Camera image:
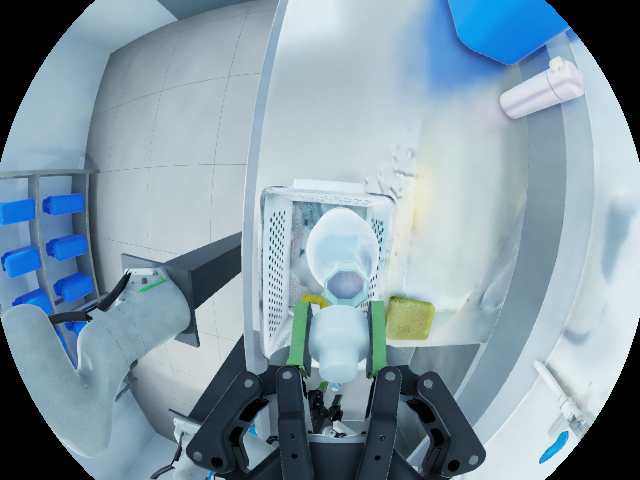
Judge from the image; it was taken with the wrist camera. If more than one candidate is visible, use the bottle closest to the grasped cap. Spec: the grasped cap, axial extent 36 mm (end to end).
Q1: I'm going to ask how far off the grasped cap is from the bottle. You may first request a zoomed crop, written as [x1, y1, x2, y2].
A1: [270, 220, 460, 410]
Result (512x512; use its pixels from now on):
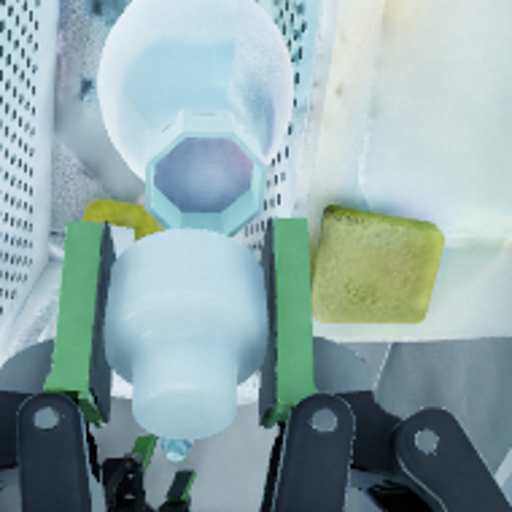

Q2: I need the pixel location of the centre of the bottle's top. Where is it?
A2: (205, 189)

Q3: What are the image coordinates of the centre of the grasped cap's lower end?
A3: (186, 284)

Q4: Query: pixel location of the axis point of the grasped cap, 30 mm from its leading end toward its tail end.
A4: (185, 391)

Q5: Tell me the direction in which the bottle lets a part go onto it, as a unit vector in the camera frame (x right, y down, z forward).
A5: [0.07, -0.19, 0.98]

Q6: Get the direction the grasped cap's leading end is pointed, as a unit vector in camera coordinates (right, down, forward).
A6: [0.07, -0.38, 0.92]

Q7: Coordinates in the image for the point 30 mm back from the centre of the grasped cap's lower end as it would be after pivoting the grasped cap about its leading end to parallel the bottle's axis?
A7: (186, 370)

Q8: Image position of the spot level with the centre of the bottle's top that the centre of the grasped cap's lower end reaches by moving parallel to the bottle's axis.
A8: (186, 261)

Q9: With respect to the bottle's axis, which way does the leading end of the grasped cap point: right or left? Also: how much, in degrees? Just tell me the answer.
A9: right, 1°

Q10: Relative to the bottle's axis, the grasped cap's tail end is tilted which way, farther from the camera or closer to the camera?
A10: farther

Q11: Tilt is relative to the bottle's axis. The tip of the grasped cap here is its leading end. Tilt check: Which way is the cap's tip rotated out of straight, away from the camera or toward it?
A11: The tip is rotated 11° toward the camera.

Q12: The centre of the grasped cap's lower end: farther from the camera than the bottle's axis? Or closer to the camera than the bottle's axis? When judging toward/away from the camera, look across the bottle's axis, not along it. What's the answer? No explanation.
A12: farther

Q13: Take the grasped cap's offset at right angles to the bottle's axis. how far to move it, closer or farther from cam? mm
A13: closer, 18.8 mm
